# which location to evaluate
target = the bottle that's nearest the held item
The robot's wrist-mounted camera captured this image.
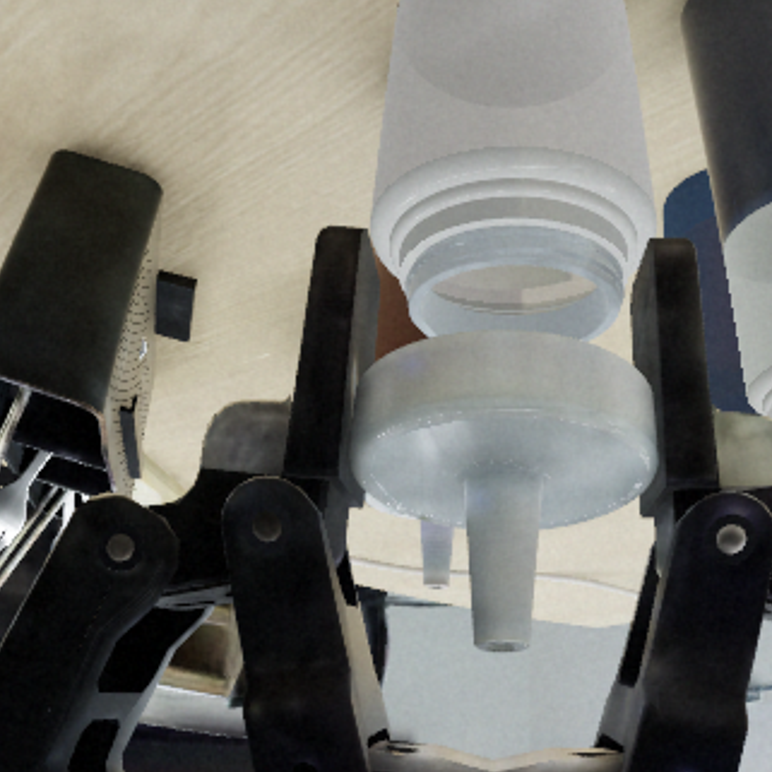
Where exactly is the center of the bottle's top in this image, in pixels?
(514, 313)

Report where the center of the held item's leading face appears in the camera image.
(504, 410)

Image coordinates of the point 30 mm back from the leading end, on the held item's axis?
(502, 621)

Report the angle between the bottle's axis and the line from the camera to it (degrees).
62°

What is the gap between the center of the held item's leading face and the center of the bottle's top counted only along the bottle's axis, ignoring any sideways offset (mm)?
21.6 mm

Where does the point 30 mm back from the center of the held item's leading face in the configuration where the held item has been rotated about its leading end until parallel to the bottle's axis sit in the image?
(506, 627)

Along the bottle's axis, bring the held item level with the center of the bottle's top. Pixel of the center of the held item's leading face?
(503, 275)

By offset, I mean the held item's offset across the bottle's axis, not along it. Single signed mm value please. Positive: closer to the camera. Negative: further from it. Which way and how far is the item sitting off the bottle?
12.2

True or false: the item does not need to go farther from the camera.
False

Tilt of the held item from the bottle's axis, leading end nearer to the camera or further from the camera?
Further

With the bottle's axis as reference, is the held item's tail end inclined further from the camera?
No
